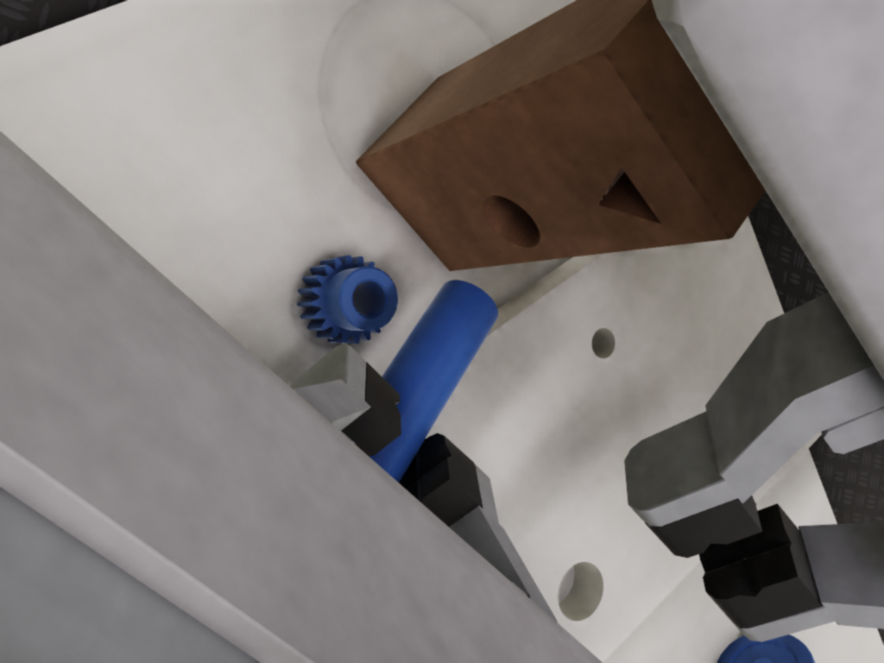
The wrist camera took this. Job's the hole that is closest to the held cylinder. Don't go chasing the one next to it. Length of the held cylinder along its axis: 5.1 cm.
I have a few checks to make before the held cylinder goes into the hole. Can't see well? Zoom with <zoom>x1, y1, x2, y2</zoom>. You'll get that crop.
<zoom>320, 140, 680, 500</zoom>
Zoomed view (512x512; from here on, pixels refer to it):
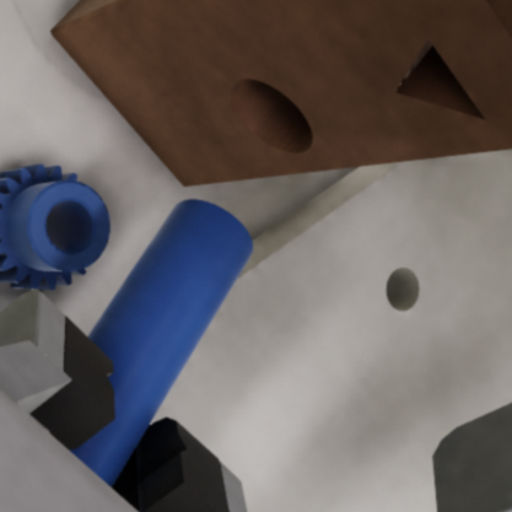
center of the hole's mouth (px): x=270, y=116
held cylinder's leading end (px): x=214, y=228
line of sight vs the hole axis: 61.2°
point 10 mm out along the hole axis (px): x=234, y=159
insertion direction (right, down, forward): [0.60, -0.73, 0.34]
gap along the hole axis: 19.7 mm
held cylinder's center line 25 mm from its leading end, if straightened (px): x=116, y=346
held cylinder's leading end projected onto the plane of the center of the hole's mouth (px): x=284, y=142

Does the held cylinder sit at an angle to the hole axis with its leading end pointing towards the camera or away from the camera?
away

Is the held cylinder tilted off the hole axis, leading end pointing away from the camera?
yes

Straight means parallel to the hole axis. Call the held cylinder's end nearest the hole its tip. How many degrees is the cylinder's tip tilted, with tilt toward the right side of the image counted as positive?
-6.0°

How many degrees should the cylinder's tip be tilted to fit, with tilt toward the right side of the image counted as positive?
6.0°

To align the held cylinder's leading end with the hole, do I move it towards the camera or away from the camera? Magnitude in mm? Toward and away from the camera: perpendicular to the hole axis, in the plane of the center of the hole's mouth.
towards, 3.5 mm

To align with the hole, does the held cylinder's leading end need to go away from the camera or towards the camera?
towards

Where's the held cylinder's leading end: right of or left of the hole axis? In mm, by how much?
right, 4.5 mm

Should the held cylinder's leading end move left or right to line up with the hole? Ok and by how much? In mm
left, 4.5 mm
